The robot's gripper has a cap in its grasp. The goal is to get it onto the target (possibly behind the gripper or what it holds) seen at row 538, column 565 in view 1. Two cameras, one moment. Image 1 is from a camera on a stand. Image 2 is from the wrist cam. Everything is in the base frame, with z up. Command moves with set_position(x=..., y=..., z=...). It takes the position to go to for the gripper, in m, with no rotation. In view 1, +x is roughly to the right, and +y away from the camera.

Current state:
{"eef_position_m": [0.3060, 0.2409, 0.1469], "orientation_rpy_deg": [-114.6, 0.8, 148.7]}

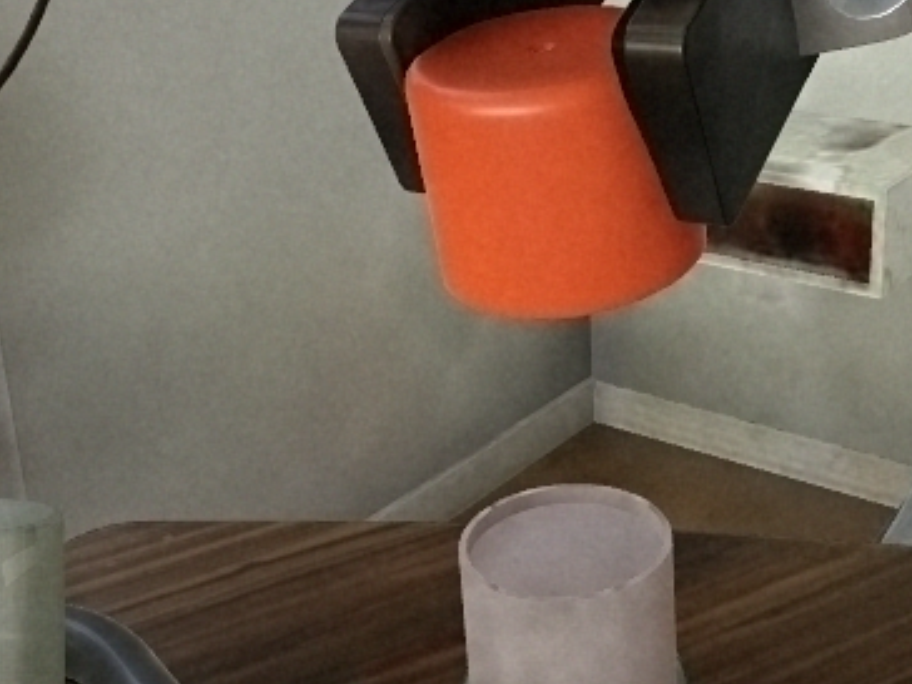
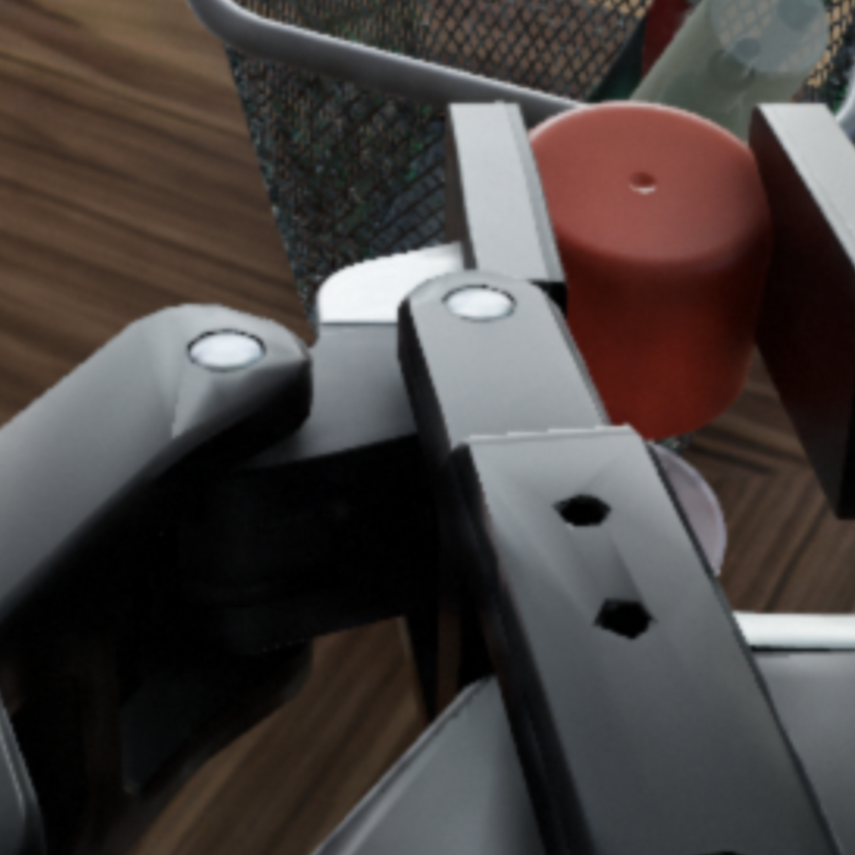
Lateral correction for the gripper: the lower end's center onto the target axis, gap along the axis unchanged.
set_position(x=0.3034, y=0.2443, z=0.1469)
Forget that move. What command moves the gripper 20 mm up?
set_position(x=0.3060, y=0.2409, z=0.1669)
